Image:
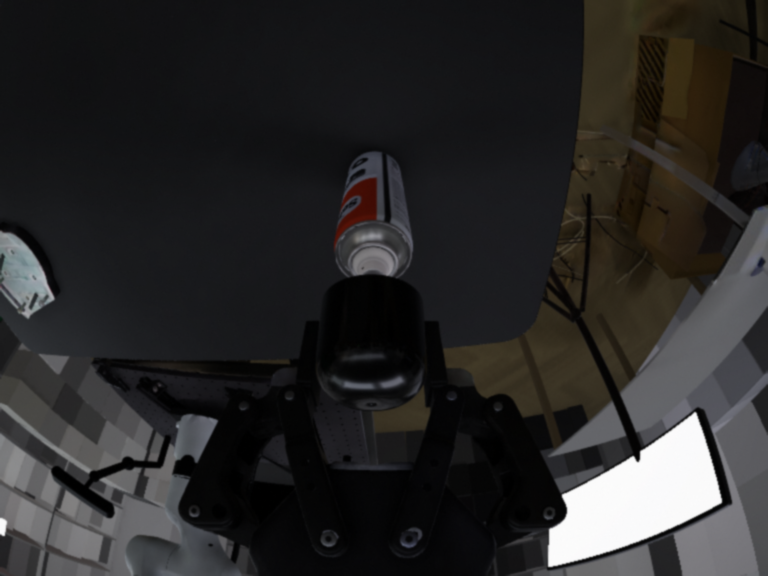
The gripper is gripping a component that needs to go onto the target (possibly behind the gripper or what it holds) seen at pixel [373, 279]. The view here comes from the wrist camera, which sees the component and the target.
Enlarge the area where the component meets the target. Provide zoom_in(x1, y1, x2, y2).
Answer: zoom_in(280, 260, 450, 430)
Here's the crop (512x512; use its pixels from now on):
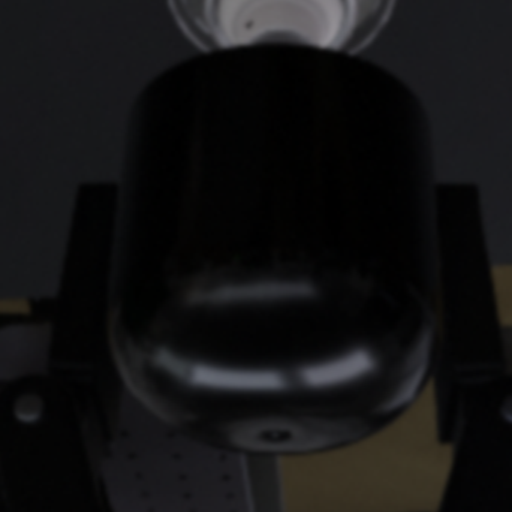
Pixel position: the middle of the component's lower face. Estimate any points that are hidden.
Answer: [277, 142]
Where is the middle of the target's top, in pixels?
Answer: [280, 59]
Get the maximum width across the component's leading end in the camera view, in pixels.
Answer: 305 px
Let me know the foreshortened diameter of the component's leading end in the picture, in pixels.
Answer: 178 px
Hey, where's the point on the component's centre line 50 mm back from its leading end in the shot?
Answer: [274, 419]
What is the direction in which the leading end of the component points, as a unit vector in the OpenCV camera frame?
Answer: [-0.01, -0.78, 0.62]
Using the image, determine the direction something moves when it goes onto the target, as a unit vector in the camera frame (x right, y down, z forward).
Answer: [-0.02, -0.65, 0.76]
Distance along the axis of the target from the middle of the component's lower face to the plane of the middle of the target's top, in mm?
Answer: 27.1 mm
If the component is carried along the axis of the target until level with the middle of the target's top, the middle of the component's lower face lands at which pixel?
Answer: [279, 44]
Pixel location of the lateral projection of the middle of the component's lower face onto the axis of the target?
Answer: [279, 157]
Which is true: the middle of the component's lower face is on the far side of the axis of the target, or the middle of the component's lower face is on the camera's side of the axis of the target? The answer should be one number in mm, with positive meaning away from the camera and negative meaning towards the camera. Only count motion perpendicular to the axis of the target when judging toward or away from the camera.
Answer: -3.7
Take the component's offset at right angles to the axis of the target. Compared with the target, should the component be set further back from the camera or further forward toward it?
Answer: Further back
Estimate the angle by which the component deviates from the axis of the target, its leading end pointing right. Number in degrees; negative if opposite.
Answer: 0
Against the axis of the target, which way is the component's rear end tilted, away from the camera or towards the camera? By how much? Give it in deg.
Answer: away, 11 degrees
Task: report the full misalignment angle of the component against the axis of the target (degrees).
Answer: 11 degrees
